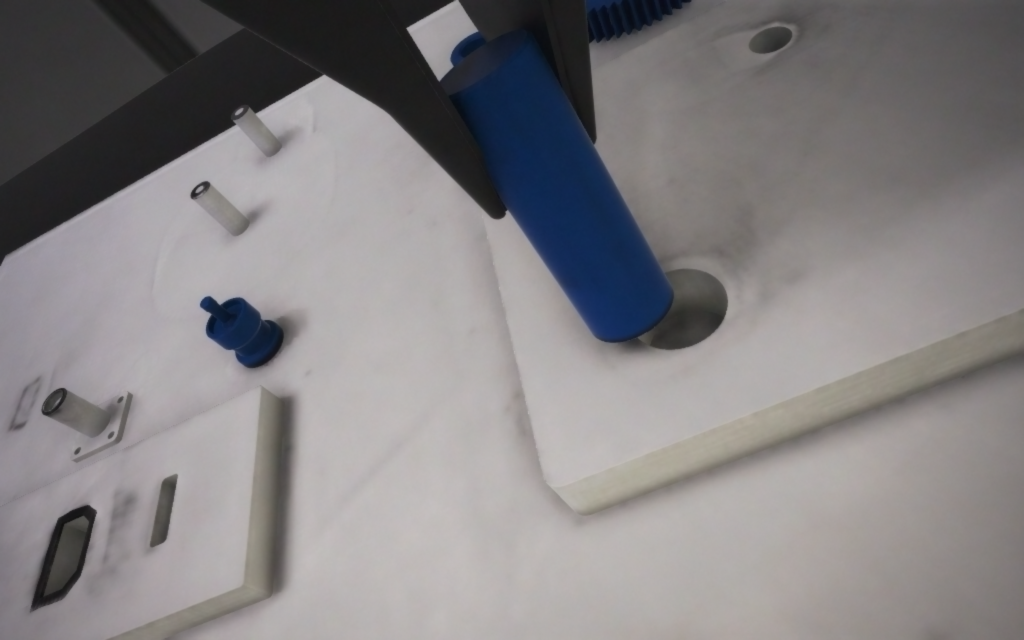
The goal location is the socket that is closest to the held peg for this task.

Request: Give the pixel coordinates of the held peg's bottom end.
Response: (631, 310)
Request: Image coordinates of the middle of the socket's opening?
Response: (676, 307)
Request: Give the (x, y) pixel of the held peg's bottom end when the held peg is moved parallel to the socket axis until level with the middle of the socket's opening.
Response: (637, 323)
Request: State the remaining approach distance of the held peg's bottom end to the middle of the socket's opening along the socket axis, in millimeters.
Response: 4 mm
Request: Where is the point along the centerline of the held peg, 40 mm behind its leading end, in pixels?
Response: (513, 119)
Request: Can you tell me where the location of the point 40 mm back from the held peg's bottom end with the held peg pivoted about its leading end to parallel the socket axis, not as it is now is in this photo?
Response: (544, 136)
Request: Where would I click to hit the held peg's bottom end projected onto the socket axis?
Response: (670, 293)
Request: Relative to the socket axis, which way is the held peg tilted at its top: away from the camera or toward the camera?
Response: away
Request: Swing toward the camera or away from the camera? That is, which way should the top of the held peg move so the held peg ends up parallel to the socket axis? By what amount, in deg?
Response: toward, 13°
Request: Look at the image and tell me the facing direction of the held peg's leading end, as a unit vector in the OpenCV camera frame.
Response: [0.51, 0.67, 0.53]
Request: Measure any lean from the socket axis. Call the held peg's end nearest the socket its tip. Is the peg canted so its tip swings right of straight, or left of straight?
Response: Right
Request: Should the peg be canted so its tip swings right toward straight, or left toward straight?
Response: Left
